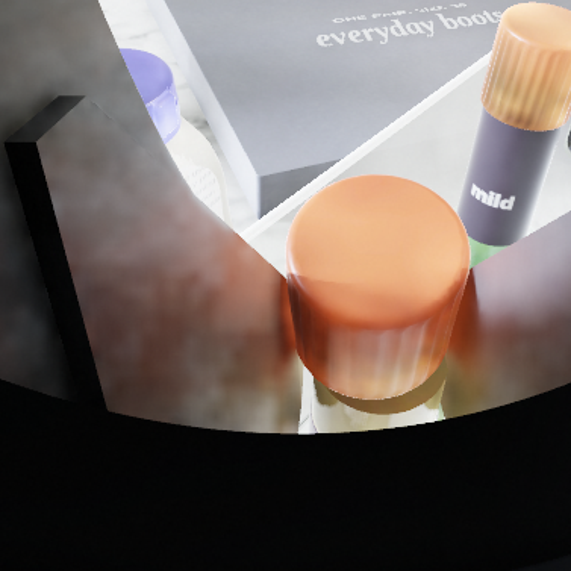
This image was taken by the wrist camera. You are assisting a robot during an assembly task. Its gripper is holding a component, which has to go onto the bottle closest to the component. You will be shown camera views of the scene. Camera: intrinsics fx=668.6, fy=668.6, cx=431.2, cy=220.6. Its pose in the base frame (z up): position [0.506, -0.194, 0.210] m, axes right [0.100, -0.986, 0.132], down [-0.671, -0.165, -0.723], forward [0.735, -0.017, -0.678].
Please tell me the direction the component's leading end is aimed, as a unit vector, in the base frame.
[0.17, 0.00, -0.98]
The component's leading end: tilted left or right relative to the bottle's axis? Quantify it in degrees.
0.5 deg right
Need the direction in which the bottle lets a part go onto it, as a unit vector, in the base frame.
[0.00, 0.00, -1.00]
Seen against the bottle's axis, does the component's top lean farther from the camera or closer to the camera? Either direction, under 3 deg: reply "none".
Closer
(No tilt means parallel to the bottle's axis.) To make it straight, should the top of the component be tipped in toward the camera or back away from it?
It should be tipped 10.0 degrees back away from the camera.
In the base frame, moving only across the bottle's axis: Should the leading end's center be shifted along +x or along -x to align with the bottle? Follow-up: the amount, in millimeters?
2 mm -x
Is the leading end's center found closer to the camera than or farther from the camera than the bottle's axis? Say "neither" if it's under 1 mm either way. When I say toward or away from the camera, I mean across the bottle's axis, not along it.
Farther
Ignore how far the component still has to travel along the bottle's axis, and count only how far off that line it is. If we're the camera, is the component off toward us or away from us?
away from us
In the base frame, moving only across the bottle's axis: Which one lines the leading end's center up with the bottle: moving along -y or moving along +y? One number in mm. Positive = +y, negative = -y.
-2
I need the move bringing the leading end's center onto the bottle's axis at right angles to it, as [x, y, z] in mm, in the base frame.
[-2.3, -2.2, 0.0]
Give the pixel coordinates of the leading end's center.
(372, 324)
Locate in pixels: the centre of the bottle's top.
(382, 353)
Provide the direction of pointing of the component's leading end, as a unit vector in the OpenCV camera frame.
[-0.11, 0.59, 0.80]
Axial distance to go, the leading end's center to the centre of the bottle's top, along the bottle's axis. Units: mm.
4 mm
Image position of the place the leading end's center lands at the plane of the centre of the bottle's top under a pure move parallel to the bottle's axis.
(371, 339)
